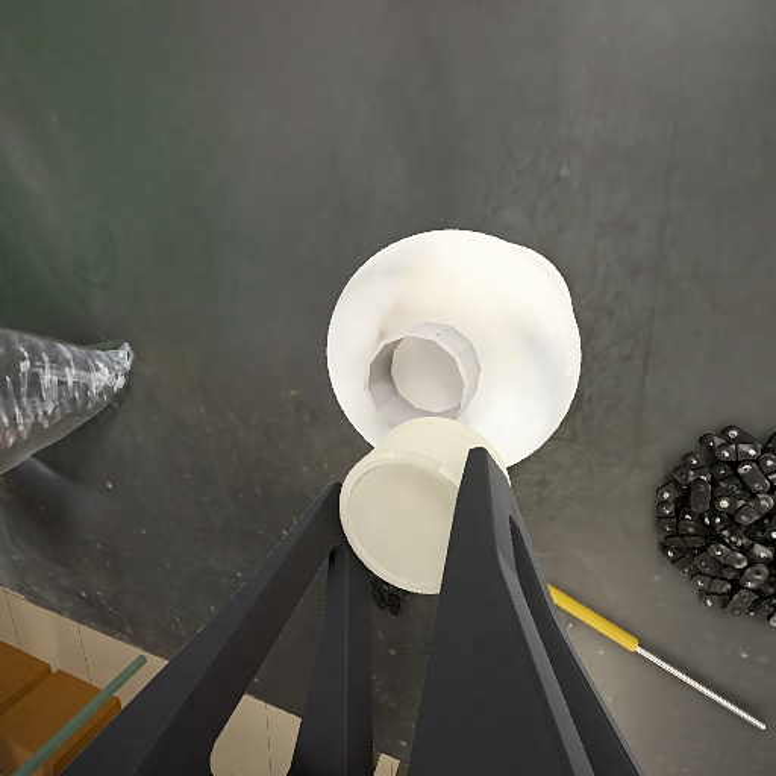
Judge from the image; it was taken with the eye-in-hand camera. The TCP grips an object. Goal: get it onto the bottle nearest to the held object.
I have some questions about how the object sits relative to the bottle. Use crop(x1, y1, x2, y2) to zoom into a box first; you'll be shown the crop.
crop(190, 200, 650, 660)
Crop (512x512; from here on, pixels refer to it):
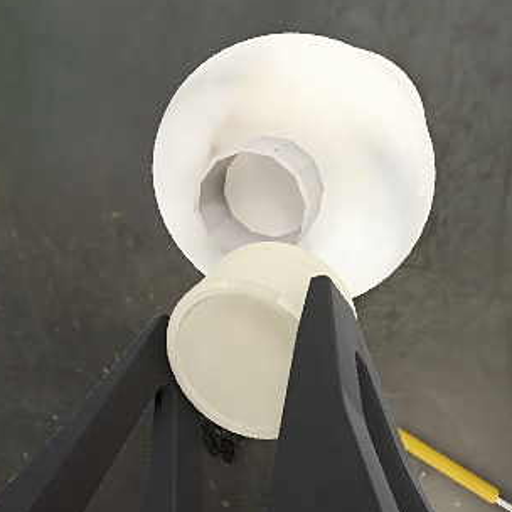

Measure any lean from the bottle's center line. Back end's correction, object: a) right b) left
a

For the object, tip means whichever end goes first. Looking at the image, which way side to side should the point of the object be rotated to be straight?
Left

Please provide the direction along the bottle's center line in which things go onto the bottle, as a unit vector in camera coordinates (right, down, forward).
[0.35, -0.26, 0.90]

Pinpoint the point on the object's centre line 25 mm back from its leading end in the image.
(241, 363)

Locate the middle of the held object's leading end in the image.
(276, 315)

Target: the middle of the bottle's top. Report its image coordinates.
(249, 207)

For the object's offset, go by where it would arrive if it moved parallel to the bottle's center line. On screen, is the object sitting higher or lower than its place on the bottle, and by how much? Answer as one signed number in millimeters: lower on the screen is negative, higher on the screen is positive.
-25.6 mm

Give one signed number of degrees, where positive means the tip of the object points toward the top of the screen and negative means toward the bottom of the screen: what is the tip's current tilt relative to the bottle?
-3

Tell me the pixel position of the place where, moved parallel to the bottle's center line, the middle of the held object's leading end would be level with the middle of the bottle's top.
(283, 302)

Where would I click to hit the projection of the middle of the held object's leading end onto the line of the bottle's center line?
(240, 215)

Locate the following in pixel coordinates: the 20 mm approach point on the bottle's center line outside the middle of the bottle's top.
(223, 229)

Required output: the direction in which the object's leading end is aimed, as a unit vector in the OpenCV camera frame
[0.40, -0.21, 0.89]

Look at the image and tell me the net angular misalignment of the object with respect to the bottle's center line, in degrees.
4 degrees
